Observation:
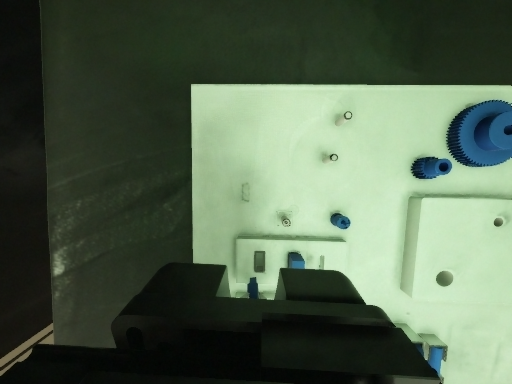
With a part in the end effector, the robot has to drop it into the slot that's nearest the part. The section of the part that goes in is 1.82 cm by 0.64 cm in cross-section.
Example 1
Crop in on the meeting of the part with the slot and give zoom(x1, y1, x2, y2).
zoom(210, 230, 310, 330)
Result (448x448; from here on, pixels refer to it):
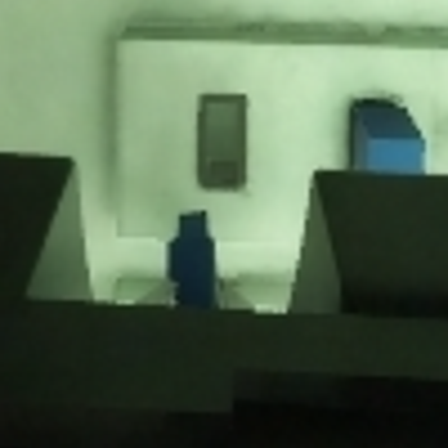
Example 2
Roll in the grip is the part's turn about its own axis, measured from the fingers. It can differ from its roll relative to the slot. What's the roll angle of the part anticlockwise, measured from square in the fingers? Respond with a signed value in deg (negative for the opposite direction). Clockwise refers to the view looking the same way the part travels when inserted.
+9
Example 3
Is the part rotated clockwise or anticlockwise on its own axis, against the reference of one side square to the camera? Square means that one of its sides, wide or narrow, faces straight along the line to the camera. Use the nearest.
anticlockwise
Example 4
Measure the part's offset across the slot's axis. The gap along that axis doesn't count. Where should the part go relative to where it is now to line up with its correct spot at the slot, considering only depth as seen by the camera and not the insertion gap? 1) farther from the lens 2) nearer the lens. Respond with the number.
2
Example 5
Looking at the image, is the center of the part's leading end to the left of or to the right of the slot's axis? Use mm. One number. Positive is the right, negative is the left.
-4.5
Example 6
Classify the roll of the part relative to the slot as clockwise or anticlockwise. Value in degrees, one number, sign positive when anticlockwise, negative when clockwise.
+8
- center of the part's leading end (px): (198, 251)
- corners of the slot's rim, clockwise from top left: (207, 102), (238, 103), (236, 181), (205, 180)
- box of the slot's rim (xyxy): [205, 102, 238, 181]
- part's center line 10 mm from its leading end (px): (196, 284)
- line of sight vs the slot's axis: 28 degrees
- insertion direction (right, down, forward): [0.03, -0.07, 1.00]
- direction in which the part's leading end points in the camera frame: [0.02, -0.09, 1.00]
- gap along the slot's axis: 14.5 mm
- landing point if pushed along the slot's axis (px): (200, 210)
